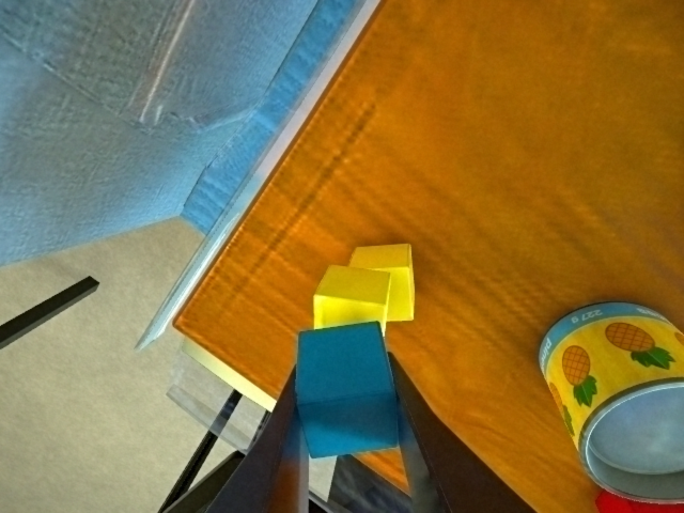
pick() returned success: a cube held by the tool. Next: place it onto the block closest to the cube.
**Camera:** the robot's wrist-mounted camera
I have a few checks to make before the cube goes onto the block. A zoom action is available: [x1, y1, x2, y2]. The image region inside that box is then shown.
[260, 290, 450, 480]
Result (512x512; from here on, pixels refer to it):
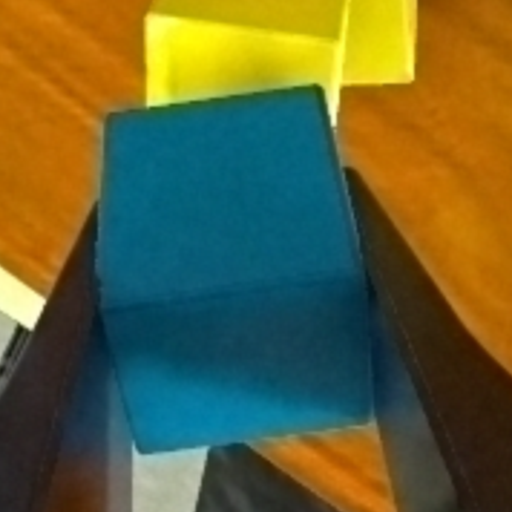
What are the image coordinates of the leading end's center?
(226, 174)
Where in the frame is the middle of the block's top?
(237, 115)
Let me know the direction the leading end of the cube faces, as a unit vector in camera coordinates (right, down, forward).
[-0.07, -0.53, 0.84]
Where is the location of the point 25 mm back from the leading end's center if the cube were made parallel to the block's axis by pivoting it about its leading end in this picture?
(186, 315)
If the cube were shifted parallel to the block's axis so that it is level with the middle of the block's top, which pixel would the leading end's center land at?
(242, 114)
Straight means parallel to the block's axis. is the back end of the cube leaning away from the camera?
yes
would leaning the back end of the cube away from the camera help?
no
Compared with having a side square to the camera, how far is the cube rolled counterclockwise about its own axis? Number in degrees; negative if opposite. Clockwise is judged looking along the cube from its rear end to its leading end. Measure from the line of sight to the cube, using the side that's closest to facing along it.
3
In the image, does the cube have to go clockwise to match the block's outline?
Yes.
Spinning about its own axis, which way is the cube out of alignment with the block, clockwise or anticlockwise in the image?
It's out anticlockwise.
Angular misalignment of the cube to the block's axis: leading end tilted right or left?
left
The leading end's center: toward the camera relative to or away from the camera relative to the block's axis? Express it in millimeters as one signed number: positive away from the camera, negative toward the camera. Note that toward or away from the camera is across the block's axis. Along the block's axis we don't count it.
0
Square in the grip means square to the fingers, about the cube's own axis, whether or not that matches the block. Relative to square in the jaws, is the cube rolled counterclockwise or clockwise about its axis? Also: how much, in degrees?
counterclockwise, 1°
